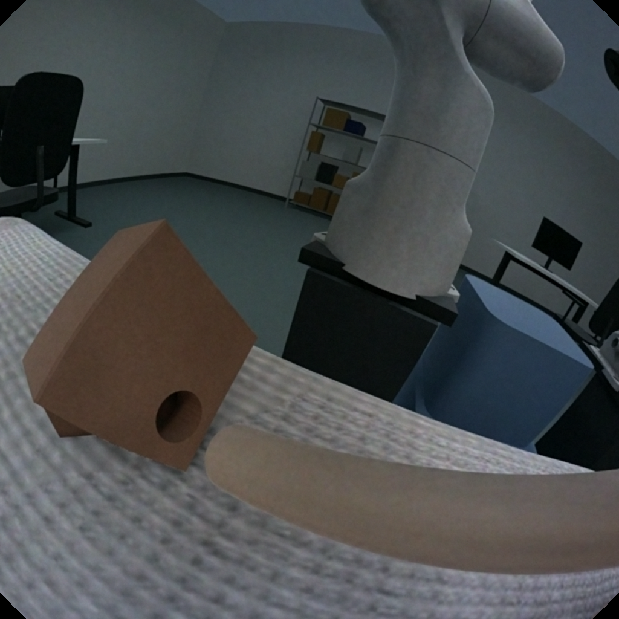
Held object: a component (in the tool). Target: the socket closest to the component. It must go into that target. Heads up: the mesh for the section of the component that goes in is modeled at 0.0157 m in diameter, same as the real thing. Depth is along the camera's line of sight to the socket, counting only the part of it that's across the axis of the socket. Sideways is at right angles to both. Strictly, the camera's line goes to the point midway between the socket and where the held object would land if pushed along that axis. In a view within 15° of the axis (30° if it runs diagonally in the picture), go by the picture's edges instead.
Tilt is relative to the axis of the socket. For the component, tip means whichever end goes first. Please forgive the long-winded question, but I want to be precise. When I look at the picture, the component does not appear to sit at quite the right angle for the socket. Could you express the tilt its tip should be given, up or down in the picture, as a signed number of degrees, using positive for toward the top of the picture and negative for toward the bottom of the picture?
+4°

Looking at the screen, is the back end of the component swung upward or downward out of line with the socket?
upward

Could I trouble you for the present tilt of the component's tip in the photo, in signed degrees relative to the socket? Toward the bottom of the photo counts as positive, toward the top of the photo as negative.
+4°

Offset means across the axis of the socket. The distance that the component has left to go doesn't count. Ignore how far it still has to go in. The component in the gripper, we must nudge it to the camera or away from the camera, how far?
Away from the camera, 5 mm.

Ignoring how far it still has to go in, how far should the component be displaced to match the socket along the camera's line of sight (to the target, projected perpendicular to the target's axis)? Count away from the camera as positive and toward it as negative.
+5 mm

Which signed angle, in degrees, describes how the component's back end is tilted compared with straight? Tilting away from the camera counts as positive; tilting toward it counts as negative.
-7°

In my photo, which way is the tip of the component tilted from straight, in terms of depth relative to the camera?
Away from the camera
